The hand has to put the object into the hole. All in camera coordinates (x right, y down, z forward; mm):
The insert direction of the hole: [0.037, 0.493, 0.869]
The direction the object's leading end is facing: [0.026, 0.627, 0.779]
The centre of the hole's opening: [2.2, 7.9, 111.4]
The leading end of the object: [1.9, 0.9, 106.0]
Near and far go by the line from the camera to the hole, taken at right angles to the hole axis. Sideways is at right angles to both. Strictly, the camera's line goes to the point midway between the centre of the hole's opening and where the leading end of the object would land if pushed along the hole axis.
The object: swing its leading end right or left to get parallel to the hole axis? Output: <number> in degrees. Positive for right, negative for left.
1
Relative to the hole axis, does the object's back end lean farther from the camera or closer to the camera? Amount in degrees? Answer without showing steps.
9° farther
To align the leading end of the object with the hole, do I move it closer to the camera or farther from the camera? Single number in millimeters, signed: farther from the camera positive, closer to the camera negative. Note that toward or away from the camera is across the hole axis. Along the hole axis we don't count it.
-3.5
